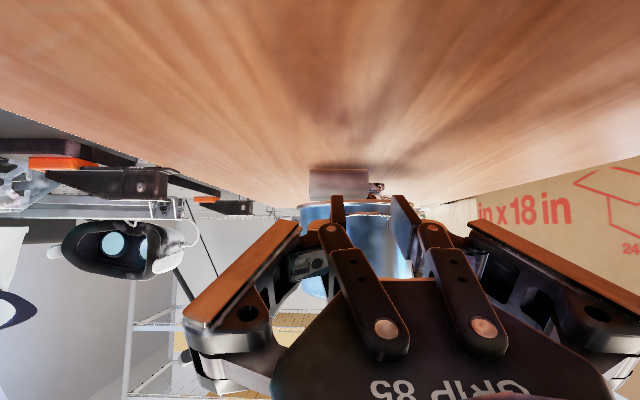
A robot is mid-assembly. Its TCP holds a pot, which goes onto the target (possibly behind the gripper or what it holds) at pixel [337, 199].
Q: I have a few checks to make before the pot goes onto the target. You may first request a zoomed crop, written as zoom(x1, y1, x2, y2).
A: zoom(240, 140, 440, 340)
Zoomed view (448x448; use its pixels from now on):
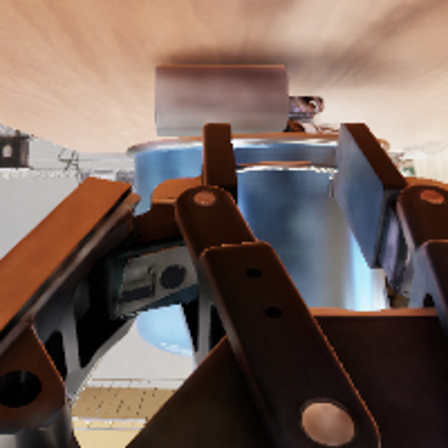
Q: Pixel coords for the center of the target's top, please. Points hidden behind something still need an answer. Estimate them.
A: (217, 133)
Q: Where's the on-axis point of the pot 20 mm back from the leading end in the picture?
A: (255, 201)
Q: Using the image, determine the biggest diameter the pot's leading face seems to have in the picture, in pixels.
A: 264
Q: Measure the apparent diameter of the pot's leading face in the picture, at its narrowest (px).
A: 25
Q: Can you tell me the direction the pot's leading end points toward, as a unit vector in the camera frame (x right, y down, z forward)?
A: [-0.01, -0.99, 0.12]
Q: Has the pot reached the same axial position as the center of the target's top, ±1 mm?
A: No
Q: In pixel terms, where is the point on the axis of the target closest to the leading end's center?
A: (217, 147)
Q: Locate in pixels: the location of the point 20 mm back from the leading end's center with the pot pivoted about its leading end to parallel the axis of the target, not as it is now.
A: (255, 201)
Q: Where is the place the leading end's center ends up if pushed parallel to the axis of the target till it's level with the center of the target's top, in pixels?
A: (254, 134)
